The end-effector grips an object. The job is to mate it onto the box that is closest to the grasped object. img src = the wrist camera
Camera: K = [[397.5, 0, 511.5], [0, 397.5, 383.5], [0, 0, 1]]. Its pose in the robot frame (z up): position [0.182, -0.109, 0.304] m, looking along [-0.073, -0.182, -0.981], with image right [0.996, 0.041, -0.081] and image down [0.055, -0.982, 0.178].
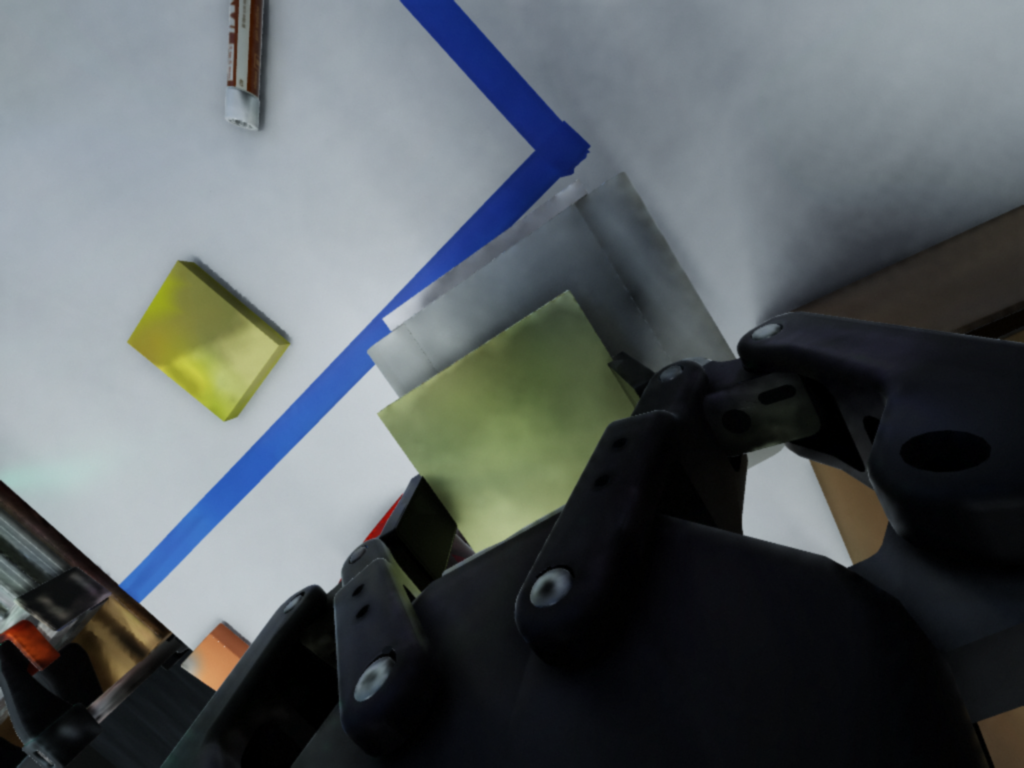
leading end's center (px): [532, 439]
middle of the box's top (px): [566, 394]
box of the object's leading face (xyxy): [387, 288, 682, 568]
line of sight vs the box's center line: 12 degrees
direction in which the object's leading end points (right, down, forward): [0.09, -0.19, 0.98]

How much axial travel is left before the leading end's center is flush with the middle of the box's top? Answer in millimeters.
Can't tell exactly when looking along the axis: about 0 to 10 mm. A look from the side would settle it.
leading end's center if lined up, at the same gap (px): [567, 396]
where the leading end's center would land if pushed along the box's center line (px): [532, 435]
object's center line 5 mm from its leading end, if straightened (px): [531, 443]

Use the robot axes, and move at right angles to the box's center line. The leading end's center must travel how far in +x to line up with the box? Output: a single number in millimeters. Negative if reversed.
11.5

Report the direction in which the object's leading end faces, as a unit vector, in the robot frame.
[0.01, 0.01, -1.00]

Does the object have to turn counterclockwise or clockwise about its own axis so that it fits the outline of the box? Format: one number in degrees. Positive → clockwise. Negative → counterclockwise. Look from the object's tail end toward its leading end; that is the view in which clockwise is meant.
-1

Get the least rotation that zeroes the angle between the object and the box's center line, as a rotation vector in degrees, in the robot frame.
[0, 0, 0]

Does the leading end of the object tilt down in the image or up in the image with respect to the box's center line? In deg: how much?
0 degrees

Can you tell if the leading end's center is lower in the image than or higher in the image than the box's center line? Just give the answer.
lower

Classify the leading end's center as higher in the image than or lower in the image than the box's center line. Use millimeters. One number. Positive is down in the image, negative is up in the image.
15.8

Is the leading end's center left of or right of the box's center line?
left
